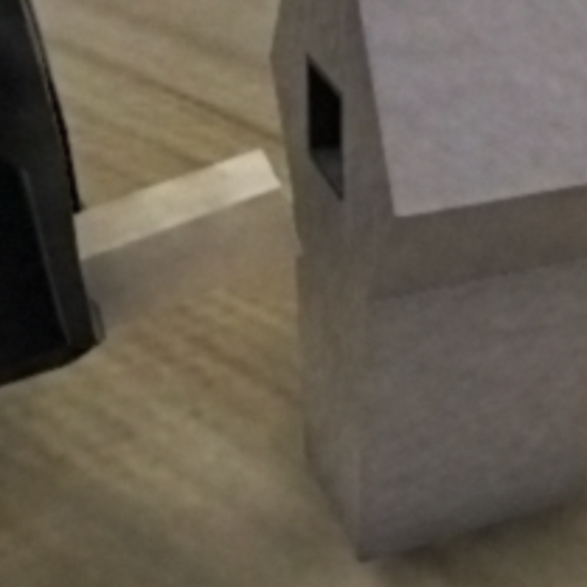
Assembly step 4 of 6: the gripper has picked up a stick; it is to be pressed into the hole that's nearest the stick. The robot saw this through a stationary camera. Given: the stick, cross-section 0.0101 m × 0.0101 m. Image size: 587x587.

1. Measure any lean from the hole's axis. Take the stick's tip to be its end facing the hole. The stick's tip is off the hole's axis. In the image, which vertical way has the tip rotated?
Up
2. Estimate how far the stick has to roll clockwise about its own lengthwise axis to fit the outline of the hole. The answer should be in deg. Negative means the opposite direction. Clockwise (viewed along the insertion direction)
-0.7
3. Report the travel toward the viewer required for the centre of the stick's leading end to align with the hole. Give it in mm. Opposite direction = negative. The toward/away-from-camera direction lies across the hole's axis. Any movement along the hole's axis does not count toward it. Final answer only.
+6
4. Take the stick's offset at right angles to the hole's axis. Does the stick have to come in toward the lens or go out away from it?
in
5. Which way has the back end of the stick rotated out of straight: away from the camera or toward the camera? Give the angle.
Away from the camera, 8.8°
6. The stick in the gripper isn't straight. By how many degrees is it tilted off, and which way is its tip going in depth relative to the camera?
8.8°, tip toward the camera
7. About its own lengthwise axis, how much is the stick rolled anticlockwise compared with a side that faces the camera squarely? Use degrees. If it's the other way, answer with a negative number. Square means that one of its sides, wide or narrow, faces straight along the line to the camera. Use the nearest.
-31.2
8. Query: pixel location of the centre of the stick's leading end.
(282, 201)
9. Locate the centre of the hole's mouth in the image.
(324, 126)
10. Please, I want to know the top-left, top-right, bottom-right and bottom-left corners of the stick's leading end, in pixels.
(261, 146), (281, 185), (304, 256), (283, 215)
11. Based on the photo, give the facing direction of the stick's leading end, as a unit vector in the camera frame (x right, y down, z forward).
[0.90, -0.34, 0.29]
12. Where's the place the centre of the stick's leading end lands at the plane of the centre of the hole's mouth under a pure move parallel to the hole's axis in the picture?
(321, 194)
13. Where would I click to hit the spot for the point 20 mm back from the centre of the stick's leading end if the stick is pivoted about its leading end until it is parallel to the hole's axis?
(104, 230)
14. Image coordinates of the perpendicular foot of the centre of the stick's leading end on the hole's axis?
(283, 132)
